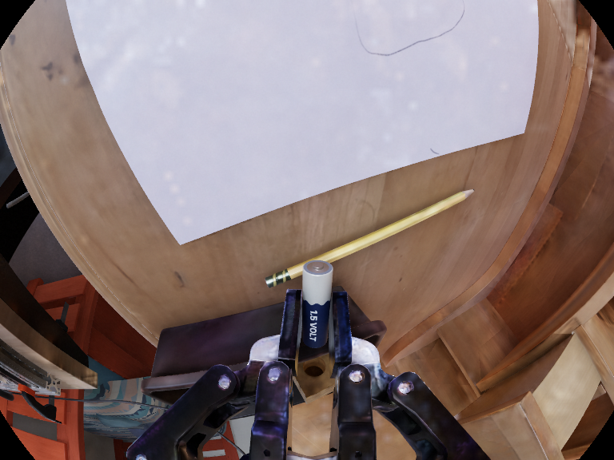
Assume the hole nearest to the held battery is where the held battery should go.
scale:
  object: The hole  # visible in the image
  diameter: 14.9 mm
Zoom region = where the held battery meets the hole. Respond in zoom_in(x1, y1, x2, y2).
zoom_in(220, 240, 390, 410)
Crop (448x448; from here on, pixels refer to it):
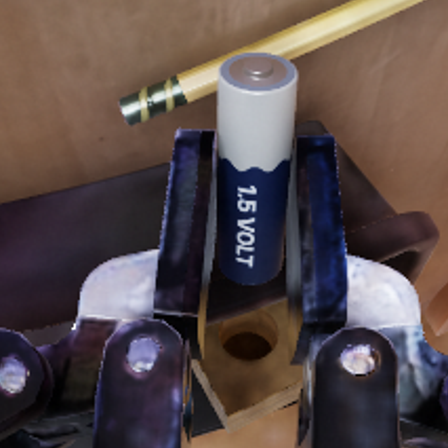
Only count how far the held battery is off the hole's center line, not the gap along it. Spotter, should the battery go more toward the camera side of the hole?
Yes
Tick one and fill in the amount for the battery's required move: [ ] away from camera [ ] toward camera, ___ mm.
Toward camera, 8 mm
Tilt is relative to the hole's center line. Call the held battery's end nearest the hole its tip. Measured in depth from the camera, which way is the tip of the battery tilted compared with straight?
Toward the camera
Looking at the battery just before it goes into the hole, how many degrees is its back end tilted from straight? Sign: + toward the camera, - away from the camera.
-19°
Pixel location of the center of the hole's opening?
(248, 333)
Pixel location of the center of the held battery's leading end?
(250, 262)
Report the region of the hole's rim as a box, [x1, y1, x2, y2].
[218, 306, 278, 360]
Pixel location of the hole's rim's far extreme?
(250, 306)
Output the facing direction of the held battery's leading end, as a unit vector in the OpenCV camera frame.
[-0.01, 0.92, 0.38]
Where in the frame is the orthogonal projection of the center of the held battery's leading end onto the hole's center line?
(252, 294)
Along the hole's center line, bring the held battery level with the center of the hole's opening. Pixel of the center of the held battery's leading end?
(247, 305)
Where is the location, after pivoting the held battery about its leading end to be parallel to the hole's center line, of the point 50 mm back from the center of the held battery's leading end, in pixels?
(257, 133)
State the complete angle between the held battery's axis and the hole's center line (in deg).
19°
